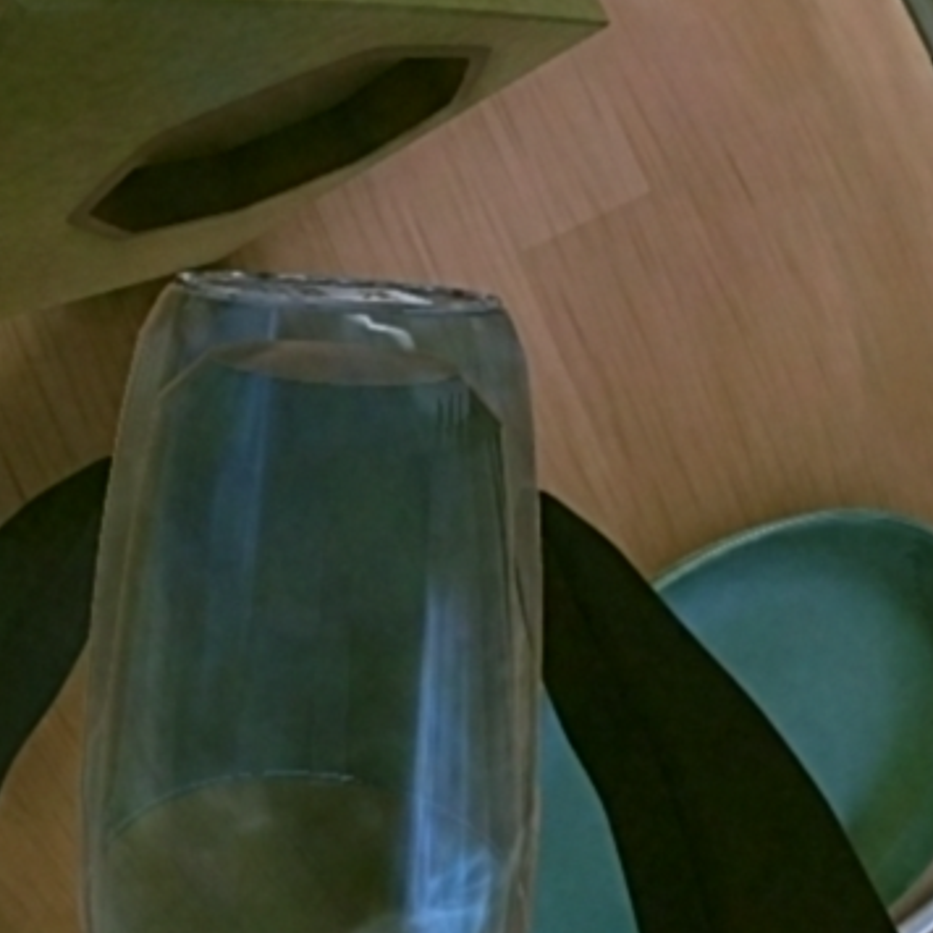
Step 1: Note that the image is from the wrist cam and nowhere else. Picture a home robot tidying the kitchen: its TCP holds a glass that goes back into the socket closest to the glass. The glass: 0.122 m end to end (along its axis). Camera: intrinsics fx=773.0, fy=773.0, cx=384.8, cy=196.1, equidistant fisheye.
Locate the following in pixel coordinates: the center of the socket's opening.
[285, 152]
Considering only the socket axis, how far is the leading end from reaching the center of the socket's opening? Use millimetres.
20.6 mm
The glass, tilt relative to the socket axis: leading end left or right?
Right
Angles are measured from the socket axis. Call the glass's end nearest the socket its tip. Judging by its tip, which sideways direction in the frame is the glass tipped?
Right
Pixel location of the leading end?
[336, 284]
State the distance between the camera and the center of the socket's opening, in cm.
11.3 cm
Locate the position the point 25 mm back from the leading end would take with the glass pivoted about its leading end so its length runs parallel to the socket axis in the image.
[404, 443]
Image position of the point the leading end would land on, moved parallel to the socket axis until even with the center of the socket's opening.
[283, 154]
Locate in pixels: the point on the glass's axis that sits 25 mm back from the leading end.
[326, 452]
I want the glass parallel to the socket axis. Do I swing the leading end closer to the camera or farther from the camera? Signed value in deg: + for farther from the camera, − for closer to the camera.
7.2
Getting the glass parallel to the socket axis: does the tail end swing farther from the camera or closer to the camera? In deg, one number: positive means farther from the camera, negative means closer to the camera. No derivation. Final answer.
-7.2
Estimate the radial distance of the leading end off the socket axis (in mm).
0.7
